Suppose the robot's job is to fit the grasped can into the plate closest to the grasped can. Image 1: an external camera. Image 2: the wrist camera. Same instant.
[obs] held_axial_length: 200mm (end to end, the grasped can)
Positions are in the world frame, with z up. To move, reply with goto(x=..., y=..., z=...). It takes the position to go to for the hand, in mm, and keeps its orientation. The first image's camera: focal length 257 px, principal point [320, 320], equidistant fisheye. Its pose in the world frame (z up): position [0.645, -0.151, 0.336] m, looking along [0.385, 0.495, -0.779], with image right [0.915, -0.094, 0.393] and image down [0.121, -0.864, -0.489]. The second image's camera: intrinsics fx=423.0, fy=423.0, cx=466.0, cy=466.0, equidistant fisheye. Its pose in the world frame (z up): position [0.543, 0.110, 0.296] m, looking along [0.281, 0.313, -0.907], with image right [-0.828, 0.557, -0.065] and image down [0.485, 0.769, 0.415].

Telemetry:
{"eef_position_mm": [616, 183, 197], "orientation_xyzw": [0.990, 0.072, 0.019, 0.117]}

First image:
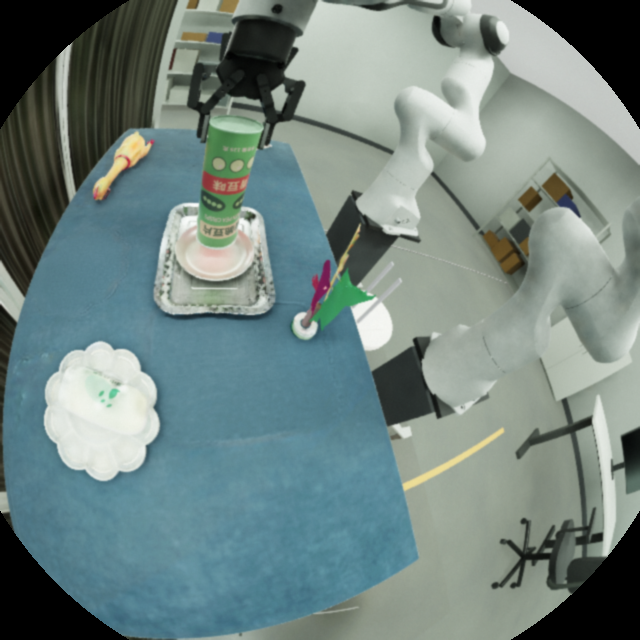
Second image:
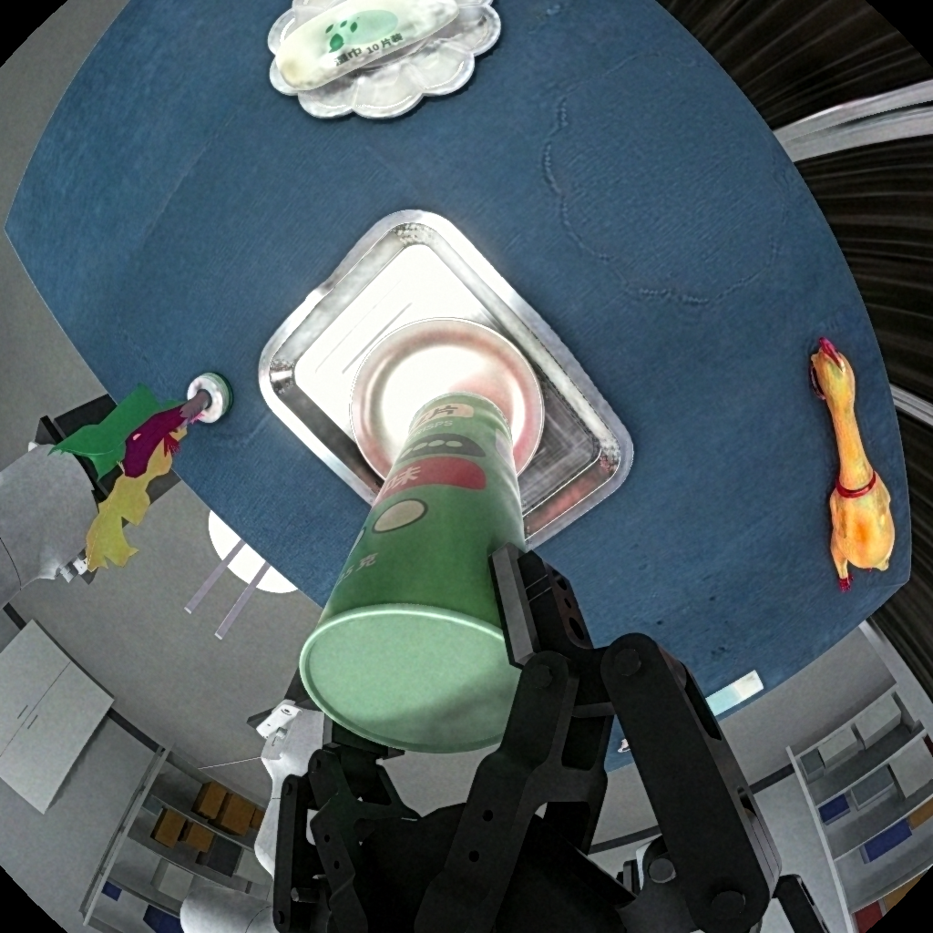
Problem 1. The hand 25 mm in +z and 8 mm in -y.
goto(x=616, y=175, z=222)

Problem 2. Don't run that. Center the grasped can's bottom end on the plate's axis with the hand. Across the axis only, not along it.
goto(x=618, y=165, z=197)
